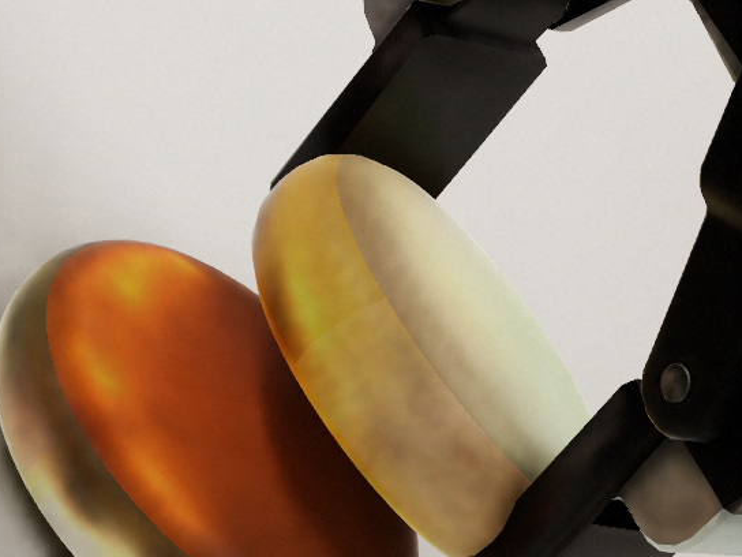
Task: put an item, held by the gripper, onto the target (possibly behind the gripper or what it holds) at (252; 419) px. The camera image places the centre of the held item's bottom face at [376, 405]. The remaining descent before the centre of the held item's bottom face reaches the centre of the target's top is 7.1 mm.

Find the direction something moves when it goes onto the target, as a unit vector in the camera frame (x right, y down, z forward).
[-0.62, 0.67, 0.40]
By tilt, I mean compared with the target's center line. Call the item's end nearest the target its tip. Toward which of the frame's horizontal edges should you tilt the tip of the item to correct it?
Toward the bottom edge
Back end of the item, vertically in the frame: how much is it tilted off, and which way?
7.0°, down
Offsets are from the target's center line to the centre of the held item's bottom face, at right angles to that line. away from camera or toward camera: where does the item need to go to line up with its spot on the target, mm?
toward camera, 14.0 mm
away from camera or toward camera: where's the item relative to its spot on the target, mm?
away from camera, 14.0 mm
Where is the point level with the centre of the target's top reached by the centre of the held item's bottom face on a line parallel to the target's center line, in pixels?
[340, 439]
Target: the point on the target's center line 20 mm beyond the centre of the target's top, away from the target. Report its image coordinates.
[354, 319]
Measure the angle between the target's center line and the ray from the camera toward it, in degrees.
61.5°
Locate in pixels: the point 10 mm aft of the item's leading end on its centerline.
[436, 361]
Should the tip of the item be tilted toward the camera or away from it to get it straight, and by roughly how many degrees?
Away from the camera, 10.0°
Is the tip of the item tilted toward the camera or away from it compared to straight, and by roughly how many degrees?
Toward the camera, 10.0°
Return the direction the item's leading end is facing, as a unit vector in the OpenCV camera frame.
[-0.76, 0.60, 0.25]
